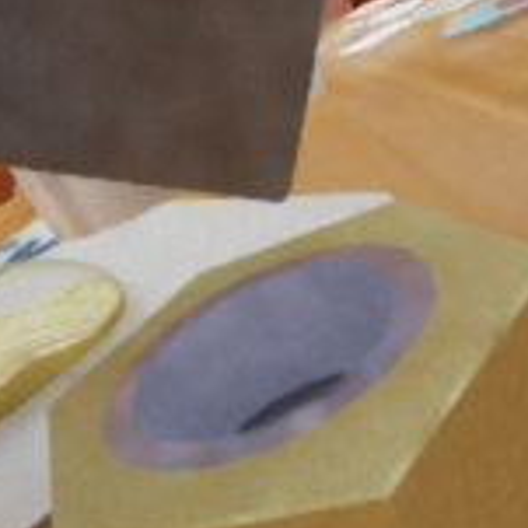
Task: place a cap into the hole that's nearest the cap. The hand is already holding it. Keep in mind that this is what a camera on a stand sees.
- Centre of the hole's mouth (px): (257, 342)
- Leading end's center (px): (185, 156)
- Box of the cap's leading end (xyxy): [56, 77, 324, 240]
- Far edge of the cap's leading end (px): (173, 139)
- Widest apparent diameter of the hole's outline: 292 px
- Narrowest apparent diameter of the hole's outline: 130 px
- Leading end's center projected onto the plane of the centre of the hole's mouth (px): (278, 331)

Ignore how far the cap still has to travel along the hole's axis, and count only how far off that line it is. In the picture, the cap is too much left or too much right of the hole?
Too much right

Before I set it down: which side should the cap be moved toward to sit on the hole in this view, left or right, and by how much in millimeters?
Left, 2.7 millimeters

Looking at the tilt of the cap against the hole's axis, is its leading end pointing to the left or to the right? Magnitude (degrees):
Right, 1°
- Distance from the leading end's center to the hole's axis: 2.7 mm
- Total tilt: 2°
